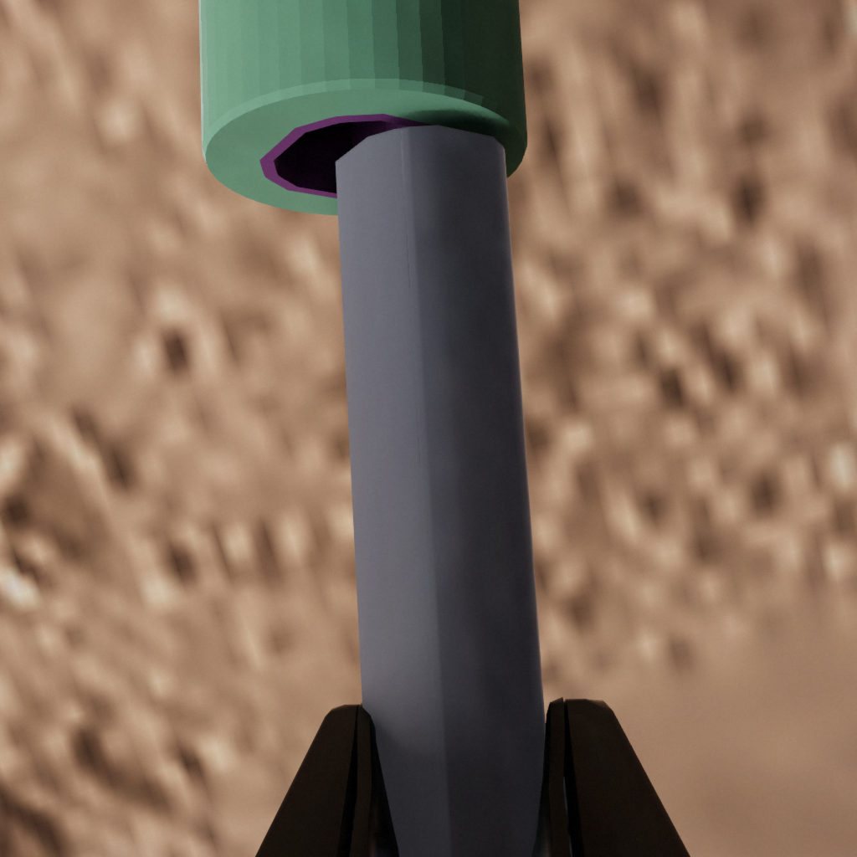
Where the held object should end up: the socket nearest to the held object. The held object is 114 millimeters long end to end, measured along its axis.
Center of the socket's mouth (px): (366, 162)
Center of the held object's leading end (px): (419, 161)
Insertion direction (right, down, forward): [-0.05, -0.99, 0.13]
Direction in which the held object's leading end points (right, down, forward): [-0.06, -0.99, 0.12]
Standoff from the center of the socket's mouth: 1 mm
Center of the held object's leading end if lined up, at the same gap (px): (367, 179)
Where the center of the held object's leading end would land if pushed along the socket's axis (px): (418, 143)
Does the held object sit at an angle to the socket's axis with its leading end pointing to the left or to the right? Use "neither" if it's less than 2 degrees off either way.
neither
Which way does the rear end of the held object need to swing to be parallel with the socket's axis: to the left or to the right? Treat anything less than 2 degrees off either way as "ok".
ok
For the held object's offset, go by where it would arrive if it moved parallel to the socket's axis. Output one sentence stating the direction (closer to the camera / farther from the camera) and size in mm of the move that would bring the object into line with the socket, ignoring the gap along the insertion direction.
Move it 3 mm farther from the camera.
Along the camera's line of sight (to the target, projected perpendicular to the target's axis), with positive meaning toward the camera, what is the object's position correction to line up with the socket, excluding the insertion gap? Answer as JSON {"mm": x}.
{"mm": -3}
